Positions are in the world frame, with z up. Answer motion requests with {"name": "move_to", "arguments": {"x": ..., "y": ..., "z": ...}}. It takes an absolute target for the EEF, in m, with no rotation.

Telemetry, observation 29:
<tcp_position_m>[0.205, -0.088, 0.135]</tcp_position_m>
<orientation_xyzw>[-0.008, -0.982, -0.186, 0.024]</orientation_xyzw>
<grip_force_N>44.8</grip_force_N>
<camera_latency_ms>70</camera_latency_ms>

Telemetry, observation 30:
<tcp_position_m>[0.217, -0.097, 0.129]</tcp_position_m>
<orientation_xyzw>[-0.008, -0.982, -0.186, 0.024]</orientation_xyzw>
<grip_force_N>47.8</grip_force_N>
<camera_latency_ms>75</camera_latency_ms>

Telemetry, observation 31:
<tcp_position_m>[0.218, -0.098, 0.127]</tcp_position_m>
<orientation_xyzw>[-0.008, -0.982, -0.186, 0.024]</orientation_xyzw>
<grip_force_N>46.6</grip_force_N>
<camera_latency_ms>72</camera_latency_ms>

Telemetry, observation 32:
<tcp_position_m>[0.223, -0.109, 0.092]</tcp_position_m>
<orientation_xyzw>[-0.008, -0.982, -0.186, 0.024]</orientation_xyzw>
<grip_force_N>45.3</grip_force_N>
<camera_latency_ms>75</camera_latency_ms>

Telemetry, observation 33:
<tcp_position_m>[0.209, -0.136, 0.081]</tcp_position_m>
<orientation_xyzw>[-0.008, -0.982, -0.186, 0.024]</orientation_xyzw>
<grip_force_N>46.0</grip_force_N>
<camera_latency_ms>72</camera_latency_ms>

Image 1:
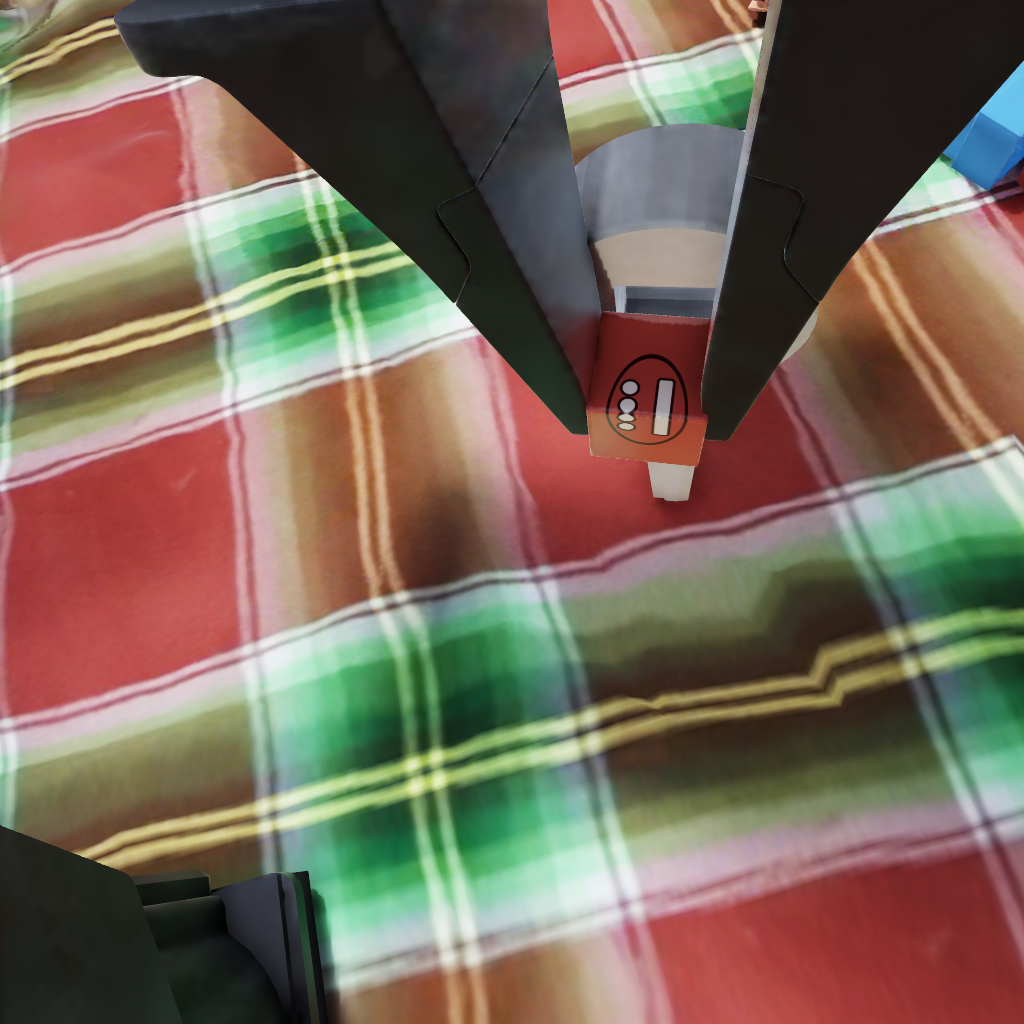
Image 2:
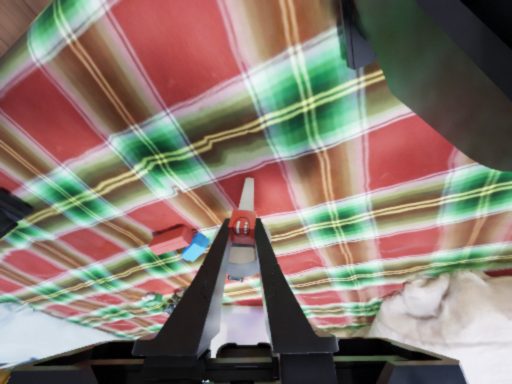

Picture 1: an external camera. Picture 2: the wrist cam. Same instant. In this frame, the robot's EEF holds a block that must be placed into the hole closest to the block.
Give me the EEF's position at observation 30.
[0.217, -0.097, 0.129]

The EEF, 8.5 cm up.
{"name": "move_to", "arguments": {"x": 0.209, "y": -0.136, "z": 0.166}}
